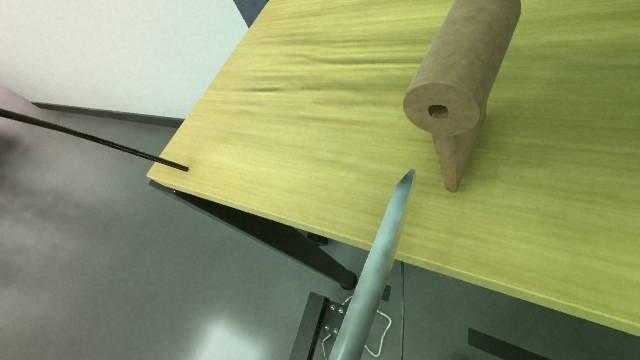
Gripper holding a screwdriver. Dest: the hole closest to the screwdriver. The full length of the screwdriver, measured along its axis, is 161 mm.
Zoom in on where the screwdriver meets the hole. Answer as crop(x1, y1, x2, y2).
crop(320, 60, 530, 270)
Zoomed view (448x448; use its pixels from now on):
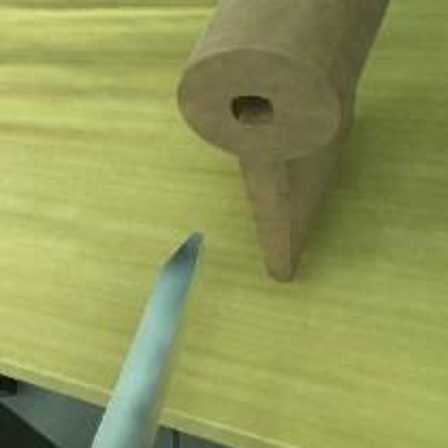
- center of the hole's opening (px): [252, 110]
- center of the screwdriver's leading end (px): [198, 235]
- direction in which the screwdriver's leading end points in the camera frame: [0.43, -0.83, 0.35]
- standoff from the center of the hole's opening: 20.7 mm
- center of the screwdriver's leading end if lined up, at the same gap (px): [195, 234]
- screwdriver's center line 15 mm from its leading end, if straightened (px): [150, 340]
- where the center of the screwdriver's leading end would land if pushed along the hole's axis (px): [255, 110]

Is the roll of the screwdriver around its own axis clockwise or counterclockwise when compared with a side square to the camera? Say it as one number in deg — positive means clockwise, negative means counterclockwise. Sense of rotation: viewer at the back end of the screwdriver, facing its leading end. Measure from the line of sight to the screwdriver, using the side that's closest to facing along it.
-25

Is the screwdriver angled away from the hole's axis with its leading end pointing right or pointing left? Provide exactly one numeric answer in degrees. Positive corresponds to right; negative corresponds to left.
-4

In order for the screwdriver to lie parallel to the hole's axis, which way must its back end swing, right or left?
left

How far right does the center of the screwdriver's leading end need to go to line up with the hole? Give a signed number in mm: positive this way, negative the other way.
-0.4

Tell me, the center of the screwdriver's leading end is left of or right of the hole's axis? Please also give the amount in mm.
0.4 mm right

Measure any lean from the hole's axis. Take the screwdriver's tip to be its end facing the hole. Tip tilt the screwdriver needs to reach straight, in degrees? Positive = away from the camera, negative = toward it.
-3°
